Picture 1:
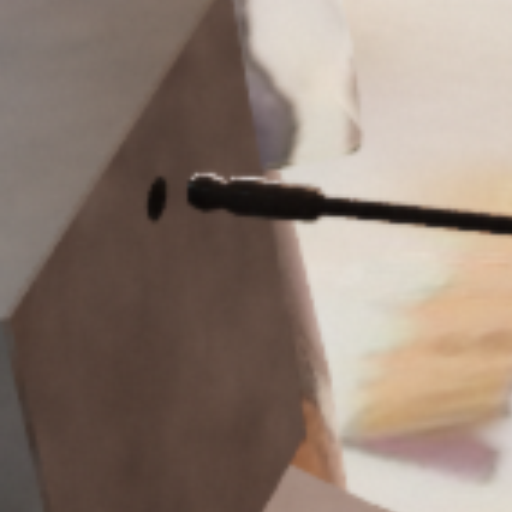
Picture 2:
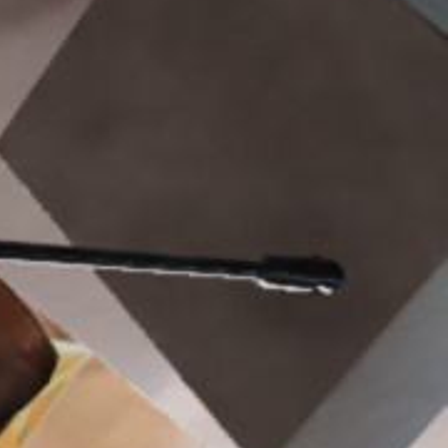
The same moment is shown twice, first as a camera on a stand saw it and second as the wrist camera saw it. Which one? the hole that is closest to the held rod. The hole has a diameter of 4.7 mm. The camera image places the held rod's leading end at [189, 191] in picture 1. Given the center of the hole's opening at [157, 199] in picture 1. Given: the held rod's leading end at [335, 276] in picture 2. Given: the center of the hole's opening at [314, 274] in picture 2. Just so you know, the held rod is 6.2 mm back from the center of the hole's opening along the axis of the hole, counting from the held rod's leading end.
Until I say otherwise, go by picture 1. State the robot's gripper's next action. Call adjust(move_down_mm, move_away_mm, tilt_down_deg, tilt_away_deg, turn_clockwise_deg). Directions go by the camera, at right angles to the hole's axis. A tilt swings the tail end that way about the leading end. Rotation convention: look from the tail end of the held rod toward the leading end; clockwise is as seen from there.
adjust(1.4, 7.0, 3, 0, 0)
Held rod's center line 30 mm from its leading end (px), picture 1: [475, 221]
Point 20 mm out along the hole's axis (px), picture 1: [340, 231]
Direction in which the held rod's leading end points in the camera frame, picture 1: [-0.93, -0.09, 0.36]
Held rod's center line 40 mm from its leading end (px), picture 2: [99, 257]
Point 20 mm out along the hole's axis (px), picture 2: [207, 255]
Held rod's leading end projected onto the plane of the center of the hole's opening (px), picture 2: [367, 281]
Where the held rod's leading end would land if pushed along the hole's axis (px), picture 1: [132, 181]
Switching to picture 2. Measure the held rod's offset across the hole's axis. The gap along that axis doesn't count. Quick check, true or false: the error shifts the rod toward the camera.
True
